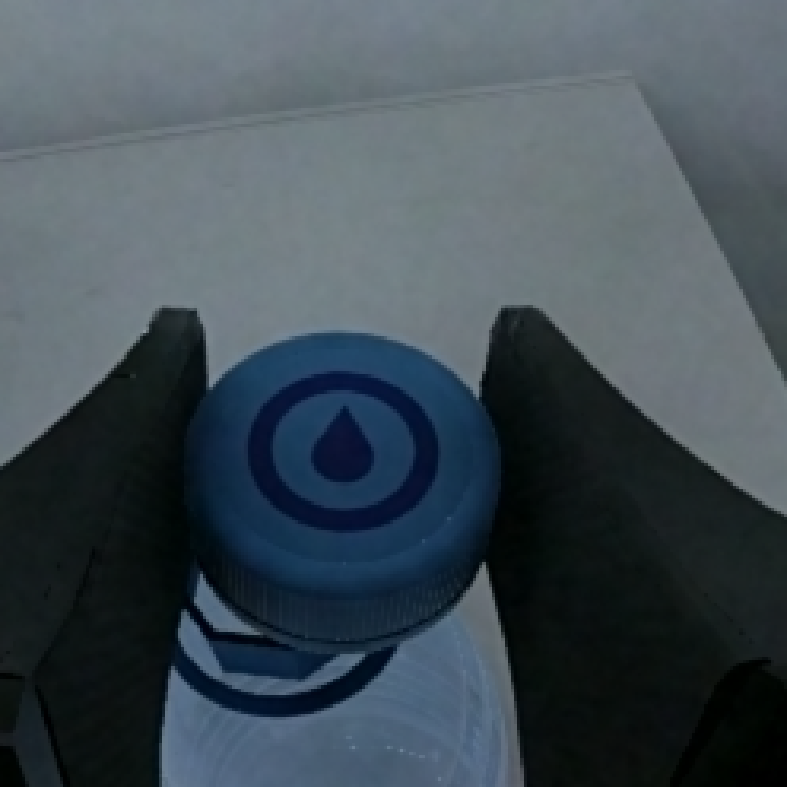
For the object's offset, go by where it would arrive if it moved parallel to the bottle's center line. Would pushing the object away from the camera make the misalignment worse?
No
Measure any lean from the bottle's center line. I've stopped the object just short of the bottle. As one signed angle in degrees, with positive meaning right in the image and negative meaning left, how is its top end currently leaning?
6°
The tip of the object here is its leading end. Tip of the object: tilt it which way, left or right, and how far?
6° to the right
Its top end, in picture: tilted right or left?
right
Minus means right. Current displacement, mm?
-8.6 mm
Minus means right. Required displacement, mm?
8.6 mm
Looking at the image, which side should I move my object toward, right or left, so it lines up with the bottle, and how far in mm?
Left, 8.6 mm
